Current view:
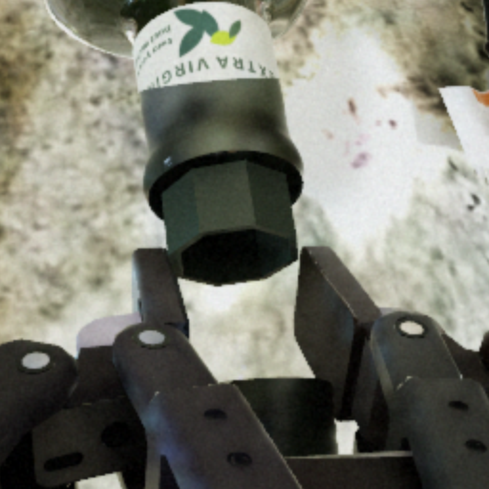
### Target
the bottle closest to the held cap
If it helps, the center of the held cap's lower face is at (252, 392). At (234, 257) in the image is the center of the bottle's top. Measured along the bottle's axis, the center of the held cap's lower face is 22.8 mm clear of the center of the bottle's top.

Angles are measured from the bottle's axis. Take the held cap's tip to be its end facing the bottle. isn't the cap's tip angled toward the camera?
yes

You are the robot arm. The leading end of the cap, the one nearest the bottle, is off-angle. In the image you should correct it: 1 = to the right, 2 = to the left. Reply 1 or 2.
2
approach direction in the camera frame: [-0.03, -0.93, 0.37]

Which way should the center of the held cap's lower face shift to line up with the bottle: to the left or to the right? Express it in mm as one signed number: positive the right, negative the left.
-0.3
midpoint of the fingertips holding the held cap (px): (231, 287)
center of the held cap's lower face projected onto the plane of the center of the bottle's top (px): (239, 283)

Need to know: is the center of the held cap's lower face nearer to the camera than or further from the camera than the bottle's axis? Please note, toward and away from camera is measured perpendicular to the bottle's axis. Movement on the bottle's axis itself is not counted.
further
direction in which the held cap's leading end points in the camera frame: [-0.03, -0.97, 0.24]
